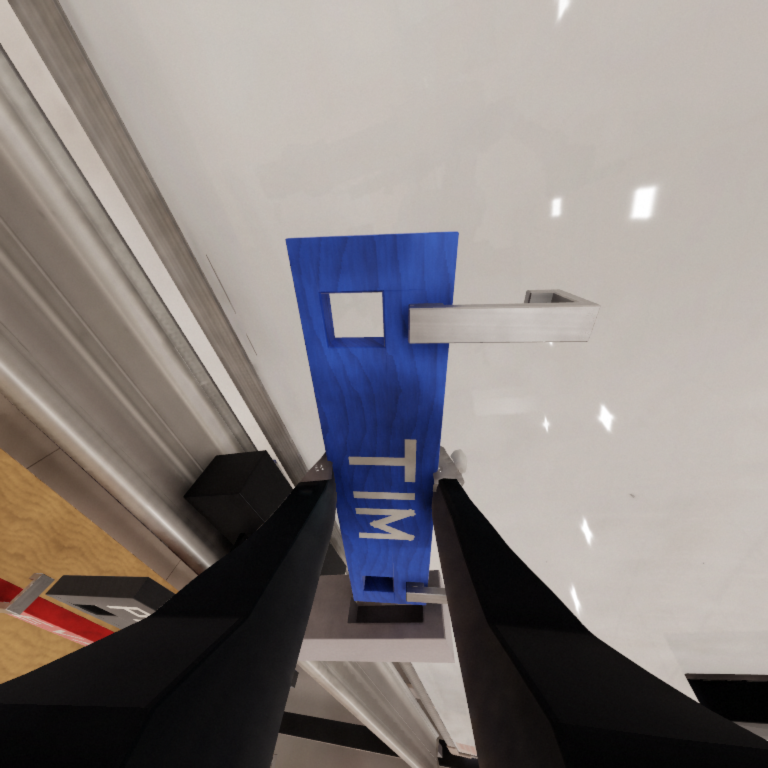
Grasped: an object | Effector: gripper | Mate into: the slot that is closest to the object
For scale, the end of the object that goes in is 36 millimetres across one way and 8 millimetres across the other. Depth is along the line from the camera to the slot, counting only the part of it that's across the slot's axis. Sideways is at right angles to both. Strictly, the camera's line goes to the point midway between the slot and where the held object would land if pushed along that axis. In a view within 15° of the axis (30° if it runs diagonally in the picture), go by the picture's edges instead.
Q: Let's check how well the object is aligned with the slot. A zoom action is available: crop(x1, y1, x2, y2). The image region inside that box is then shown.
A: crop(130, 370, 440, 680)
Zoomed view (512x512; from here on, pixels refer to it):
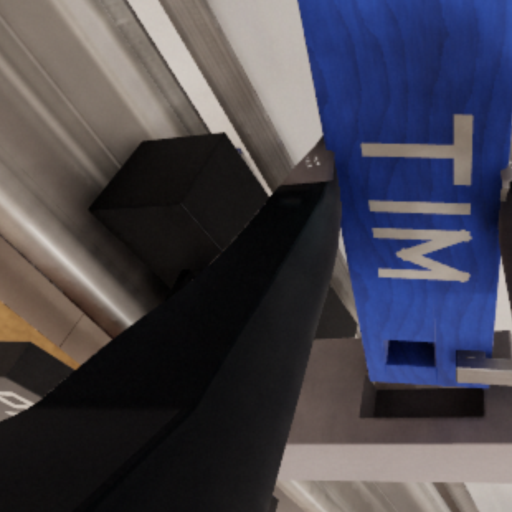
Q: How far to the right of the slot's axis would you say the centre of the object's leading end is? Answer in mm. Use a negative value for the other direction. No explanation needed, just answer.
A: 5.6
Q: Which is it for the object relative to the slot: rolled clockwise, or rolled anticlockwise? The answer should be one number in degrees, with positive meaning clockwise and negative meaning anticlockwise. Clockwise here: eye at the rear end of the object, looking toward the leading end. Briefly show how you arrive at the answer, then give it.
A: Across its leading end, its midline runs from [371, 366] to [488, 373]
Matched to the slot, that would run from [371, 365] to [488, 373]
So it's rolled about 0°
So: 0
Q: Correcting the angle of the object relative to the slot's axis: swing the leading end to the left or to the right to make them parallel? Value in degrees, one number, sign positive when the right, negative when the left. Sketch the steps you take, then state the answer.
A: Leading end at [429, 369]
50 mm back along its center line: [424, 273]
If it were straight, that would be at [381, 284]
The difference has a component of 42.2 px to the right
At about 4.22 px/mm, that's 42.2 / 4.22 = 10.0 mm
Its rear end leans asin(10.0 / 50) = 12° that way, so its leading end points to the left
So: 12
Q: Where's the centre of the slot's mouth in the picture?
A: [421, 394]
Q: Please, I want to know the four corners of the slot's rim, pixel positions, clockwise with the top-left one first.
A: [365, 374], [482, 370], [484, 416], [358, 418]
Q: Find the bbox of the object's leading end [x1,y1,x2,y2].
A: [369, 351, 489, 389]
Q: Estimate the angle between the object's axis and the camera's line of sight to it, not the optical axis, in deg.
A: 23°
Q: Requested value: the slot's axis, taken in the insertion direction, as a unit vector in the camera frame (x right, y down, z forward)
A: [0.25, 0.82, 0.51]
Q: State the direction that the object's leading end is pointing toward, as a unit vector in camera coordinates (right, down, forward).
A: [0.04, 0.87, 0.49]
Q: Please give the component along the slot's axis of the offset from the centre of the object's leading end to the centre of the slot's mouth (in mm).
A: 9.3 mm
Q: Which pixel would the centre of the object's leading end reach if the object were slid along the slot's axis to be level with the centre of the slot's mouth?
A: [436, 382]
